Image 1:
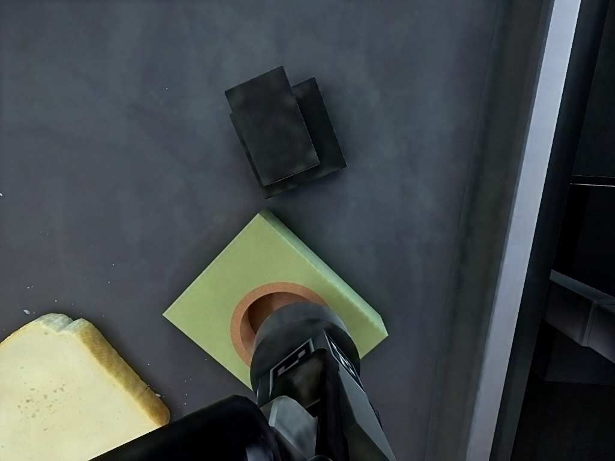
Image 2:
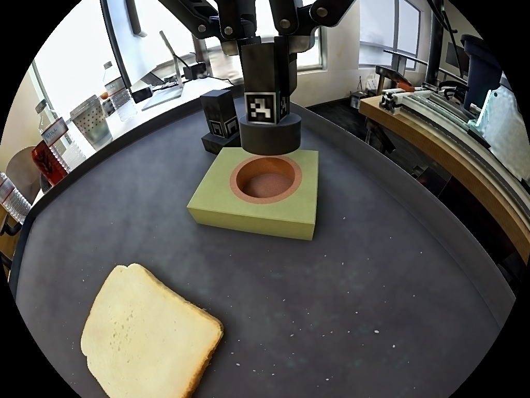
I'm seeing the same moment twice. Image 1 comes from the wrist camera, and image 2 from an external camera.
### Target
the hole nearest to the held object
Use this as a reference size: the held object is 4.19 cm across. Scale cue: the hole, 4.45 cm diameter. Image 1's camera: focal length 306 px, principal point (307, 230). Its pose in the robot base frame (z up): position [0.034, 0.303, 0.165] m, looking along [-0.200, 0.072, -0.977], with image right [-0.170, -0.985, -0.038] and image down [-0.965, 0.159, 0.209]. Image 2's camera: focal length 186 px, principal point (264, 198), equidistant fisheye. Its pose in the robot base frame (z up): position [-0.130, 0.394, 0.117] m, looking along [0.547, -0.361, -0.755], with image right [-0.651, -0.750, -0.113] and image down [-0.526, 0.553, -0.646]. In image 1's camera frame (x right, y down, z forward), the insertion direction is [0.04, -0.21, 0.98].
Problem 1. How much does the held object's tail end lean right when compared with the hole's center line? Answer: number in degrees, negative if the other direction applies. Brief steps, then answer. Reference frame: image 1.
Leading end at (302, 347)
30 mm back along its center line: (310, 390)
If it were straight, that would be at (297, 399)
The difference has a component of 11.1 px right
At about 2.95 px/mm, that's 11.1 / 2.95 = 3.8 mm
Its tail end leans asin(3.8 / 30) = 7° that way, so its leading end points left
Answer: 7
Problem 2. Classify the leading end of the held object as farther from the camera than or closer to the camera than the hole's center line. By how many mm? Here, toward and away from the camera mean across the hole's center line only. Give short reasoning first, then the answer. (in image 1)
Image 1: leading end at (302, 347), hole at (283, 332)
Image 2: leading end at (270, 142), hole at (265, 175)
Let g be the gap along the axis, d the offset away from image 1's camera, and s the offset to the right in image 1
s ≈ 9.8 mm
In image 1 it looks 4.6 mm out along the axis: 0.52 g + 0.85 d - 0.05 s = 4.6
In image 2 it looks 22.3 mm out along the axis: 0.74 g - 0.64 d + 0.19 s = 22.3
Solving: g = 21.4 mm, d = -7.1 mm
Answer: Closer, 7.1 mm
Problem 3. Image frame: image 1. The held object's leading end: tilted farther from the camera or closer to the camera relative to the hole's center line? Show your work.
Leading end at (302, 347)
30 mm back along its center line: (310, 390)
If it were straight, that would be at (297, 399)
The difference has a component of 9.6 px closer to the camera
At about 2.54 px/mm, that's 9.6 / 2.54 = 3.8 mm
Its tail end leans asin(3.8 / 30) = 7° that way, so its leading end points farther from the camera
Answer: Farther
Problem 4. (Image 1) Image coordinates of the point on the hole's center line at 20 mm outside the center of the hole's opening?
(278, 356)
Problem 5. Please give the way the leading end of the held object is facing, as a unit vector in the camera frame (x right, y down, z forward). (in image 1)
[-0.11, -0.10, 0.99]
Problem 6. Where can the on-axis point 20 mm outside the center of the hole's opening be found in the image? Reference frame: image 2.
(262, 153)
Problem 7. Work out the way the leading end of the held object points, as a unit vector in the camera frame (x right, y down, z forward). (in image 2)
[0.04, 0.77, 0.64]
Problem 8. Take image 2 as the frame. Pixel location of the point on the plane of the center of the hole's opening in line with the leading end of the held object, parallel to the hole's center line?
(273, 165)
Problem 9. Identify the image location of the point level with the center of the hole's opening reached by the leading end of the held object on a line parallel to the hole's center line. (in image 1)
(304, 323)
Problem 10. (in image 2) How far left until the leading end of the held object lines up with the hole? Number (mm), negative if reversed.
7.0
